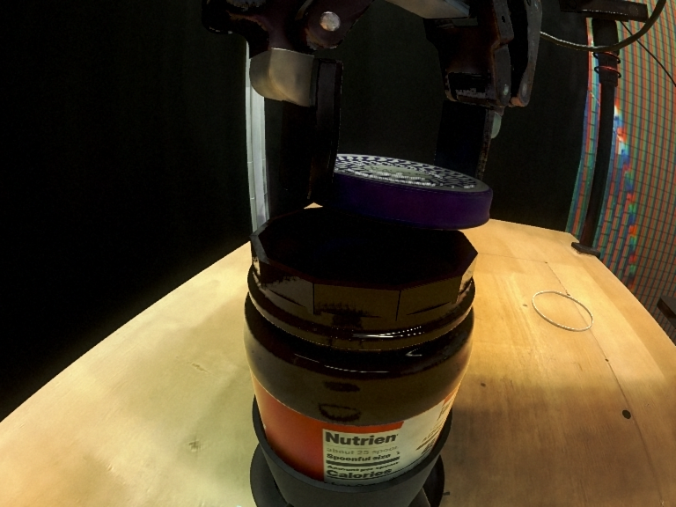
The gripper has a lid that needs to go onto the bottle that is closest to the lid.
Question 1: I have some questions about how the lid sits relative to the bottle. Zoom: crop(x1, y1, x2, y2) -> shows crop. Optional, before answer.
crop(140, 20, 530, 410)
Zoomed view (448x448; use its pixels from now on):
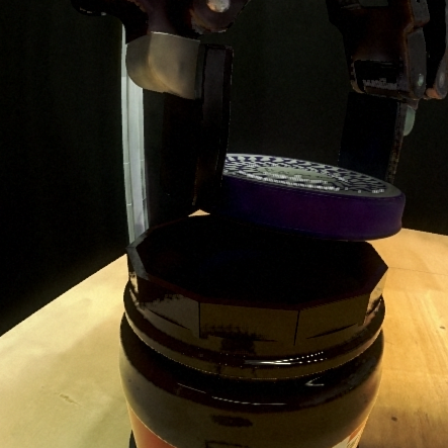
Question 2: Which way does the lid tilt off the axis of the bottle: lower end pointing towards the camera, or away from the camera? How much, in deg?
1° away
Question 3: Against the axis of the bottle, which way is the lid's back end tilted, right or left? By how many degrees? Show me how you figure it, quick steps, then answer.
Lower end at (292, 200)
10 mm back along its center line: (297, 168)
If it were straight, that would be at (294, 168)
The difference has a component of 2.5 px right
At about 3.37 px/mm, that's 2.5 / 3.37 = 0.7 mm
Its back end leans asin(0.7 / 10) = 4° that way, so its lower end points left
So: 4° right
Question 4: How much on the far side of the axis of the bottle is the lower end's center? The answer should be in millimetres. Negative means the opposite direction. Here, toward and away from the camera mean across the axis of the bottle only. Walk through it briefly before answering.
Lower end at (292, 200), bottle at (257, 244)
Gap along the axis ≈ 5.1 mm
Pushed straight on, it lands at (291, 217)
Its miss has a component of 29.3 px away from the camera
Scale that way ≈ 1.06 px/mm
Offset = 29.3 / 1.06 = 27.6 mm
So: 27.6
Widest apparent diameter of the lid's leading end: 223 px
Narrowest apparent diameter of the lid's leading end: 53 px
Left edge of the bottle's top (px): (136, 235)
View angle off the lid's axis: 77°
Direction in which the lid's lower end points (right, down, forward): [-0.10, 0.90, 0.43]
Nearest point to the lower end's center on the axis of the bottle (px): (259, 223)
